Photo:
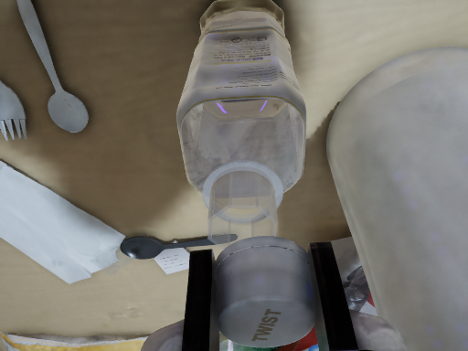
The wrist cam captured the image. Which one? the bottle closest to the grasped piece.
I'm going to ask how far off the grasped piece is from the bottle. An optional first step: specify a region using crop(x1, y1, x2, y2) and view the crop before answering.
crop(170, 181, 340, 351)
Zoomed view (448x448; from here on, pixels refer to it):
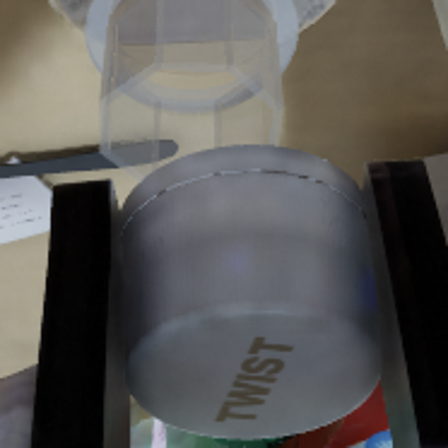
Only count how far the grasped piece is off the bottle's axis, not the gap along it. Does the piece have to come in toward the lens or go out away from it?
in
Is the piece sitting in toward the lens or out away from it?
out
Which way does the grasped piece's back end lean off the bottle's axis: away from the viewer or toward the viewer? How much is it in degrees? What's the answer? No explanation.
away, 4 degrees
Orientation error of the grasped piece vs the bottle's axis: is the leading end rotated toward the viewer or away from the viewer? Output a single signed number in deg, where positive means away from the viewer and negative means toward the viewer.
-4
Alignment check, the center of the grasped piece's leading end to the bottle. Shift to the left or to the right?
left
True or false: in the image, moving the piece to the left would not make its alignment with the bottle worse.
True
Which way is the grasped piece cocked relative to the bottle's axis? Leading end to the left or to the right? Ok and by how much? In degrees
left, 2 degrees
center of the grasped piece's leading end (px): (242, 225)
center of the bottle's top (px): (190, 131)
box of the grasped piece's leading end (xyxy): [118, 144, 367, 293]
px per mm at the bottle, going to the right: 7.3
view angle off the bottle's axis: 46 degrees
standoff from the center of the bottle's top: 14 mm
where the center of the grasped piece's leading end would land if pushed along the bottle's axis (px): (239, 146)
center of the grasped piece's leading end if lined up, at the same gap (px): (189, 209)
